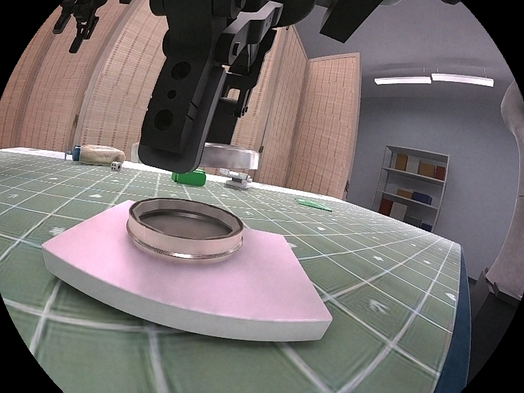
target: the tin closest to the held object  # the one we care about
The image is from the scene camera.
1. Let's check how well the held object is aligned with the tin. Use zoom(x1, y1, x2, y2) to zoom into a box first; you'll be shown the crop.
zoom(110, 110, 300, 300)
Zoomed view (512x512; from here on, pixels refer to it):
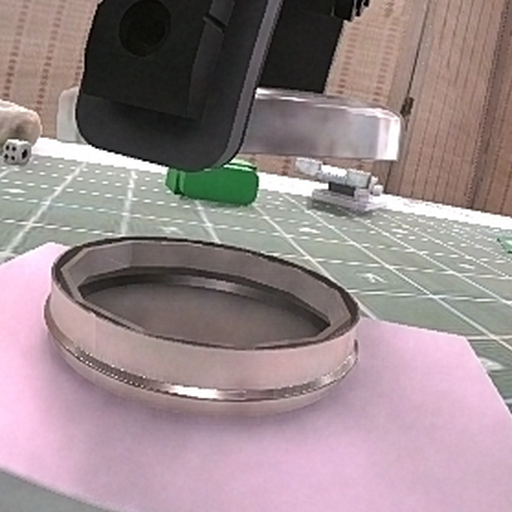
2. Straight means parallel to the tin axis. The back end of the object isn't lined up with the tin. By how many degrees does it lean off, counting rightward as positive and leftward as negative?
-7°
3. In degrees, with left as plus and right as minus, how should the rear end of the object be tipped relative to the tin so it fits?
-7°
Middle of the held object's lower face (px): (228, 146)
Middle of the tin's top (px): (207, 279)
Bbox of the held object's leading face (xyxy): [56, 138, 399, 161]
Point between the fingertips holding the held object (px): (229, 147)
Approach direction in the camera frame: [-0.23, 0.96, 0.15]
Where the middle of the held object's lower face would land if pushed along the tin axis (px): (205, 278)
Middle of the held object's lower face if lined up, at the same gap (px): (229, 146)
